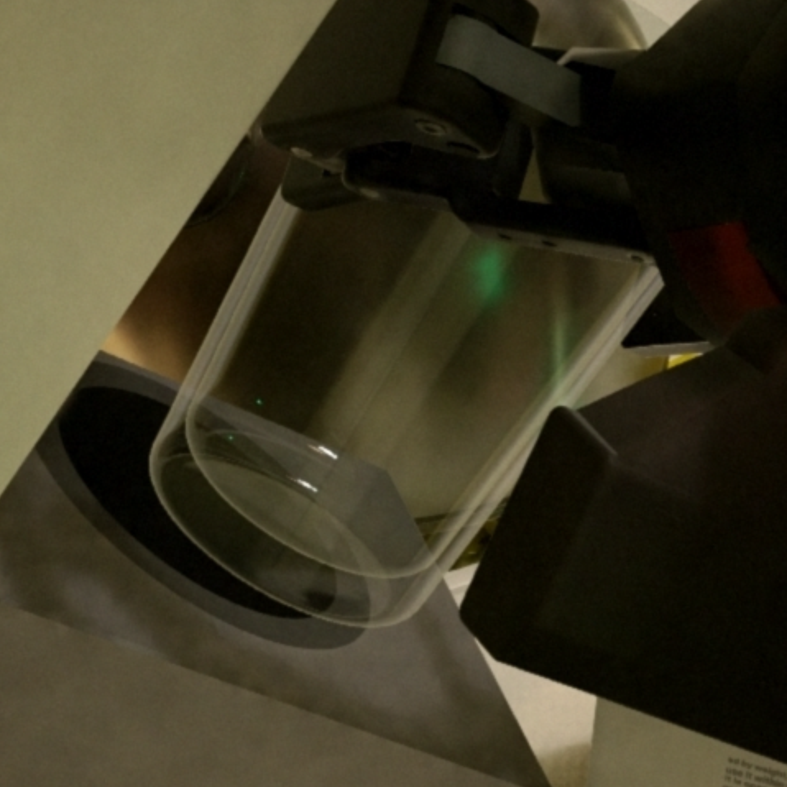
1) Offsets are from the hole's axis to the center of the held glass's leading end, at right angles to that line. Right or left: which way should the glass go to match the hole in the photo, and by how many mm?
Left, 19 mm

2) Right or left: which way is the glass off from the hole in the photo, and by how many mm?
Right, 19 mm

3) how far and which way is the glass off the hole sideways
19 mm right

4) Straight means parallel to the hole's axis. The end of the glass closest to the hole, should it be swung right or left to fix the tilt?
It should be swung left.

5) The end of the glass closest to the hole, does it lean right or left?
It leans right.

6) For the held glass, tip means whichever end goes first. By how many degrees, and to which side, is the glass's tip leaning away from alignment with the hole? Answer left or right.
7 degrees, right

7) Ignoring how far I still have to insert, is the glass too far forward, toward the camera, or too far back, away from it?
It's too far forward.

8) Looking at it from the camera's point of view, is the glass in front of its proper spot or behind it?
front

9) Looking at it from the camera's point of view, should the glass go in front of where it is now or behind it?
behind
